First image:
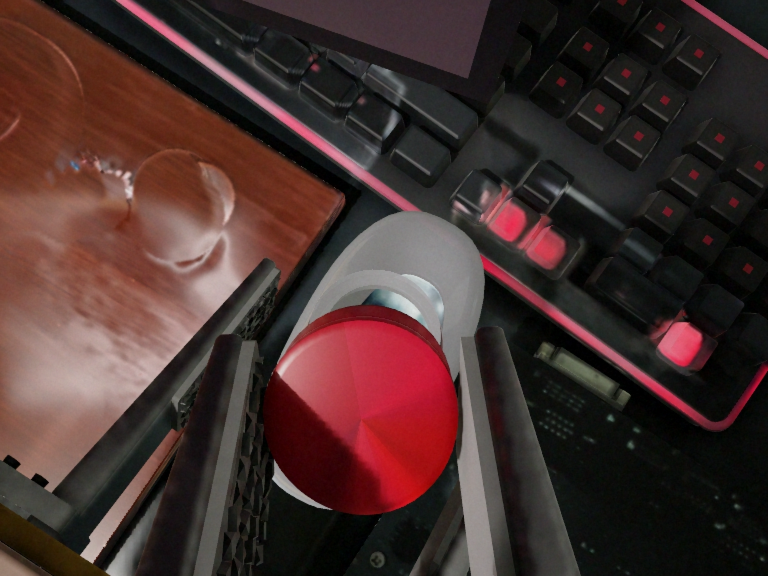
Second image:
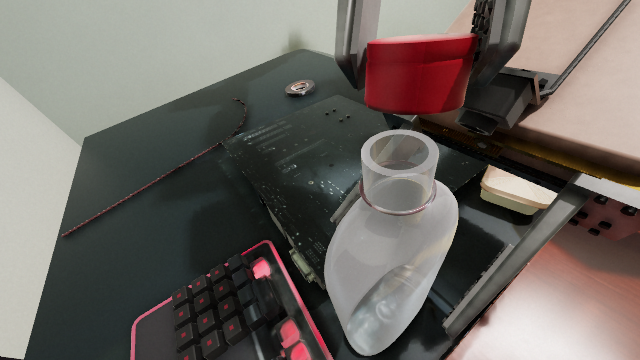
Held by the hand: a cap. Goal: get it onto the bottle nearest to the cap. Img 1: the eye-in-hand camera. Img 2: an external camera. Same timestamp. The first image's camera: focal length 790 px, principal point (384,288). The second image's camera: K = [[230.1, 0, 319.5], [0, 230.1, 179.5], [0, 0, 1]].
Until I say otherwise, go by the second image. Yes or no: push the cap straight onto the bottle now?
No. Swing the cap's tail end 3° to the left and 13° nearer to the camera, pivoting on its lower end. Shift the cap 2.6 mm to the left and 11.0 mm nearer to the camera. Then guide it straight on.
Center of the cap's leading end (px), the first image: (365,393)
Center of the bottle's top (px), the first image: (374,334)
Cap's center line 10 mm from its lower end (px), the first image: (363,406)
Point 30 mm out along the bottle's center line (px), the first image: (375,315)
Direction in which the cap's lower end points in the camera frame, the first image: [0.01, -0.08, 1.00]
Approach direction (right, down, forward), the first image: [-0.02, 0.15, 0.99]
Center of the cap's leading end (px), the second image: (410,100)
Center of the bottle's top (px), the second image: (398,150)
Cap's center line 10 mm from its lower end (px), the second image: (414,67)
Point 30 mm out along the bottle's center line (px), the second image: (403,56)
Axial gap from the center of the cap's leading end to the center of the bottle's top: 12.2 mm
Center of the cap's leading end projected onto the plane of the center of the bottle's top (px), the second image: (407,131)
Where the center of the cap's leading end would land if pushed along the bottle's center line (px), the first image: (365,394)
